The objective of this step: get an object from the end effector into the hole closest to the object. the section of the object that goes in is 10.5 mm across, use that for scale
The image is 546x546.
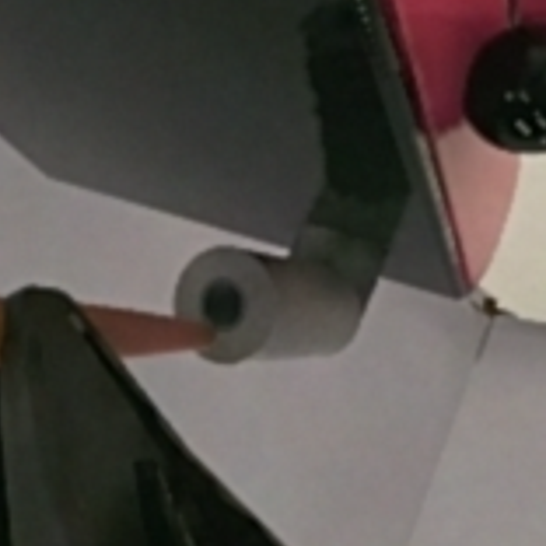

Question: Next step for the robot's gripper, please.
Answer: Move the object 7.6 mm up in the image and 3.5 mm towards the camera. Then push it straight in.

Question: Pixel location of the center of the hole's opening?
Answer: (222, 304)

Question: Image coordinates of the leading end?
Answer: (207, 335)

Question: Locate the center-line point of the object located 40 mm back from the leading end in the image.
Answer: (106, 333)

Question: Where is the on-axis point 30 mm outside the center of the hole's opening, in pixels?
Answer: (152, 300)

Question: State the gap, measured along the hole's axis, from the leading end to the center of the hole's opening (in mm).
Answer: 1.0 mm

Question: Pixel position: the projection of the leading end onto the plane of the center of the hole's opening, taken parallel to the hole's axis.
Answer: (209, 335)

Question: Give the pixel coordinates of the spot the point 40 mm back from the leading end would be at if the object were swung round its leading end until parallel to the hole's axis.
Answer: (107, 336)
